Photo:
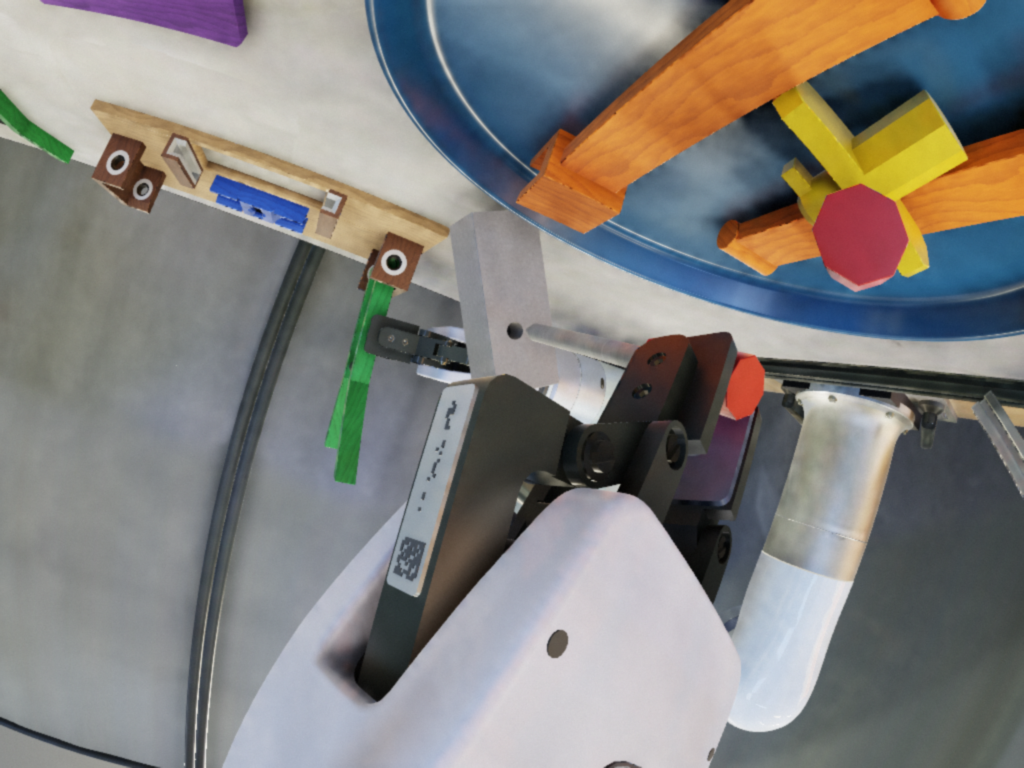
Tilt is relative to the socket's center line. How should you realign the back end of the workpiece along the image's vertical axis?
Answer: Tilt it up

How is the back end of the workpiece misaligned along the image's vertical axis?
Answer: Tilted down

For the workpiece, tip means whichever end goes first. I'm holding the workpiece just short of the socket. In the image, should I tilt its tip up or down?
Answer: Down

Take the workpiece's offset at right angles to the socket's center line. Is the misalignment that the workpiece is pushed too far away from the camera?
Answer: No

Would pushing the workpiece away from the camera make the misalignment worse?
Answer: No
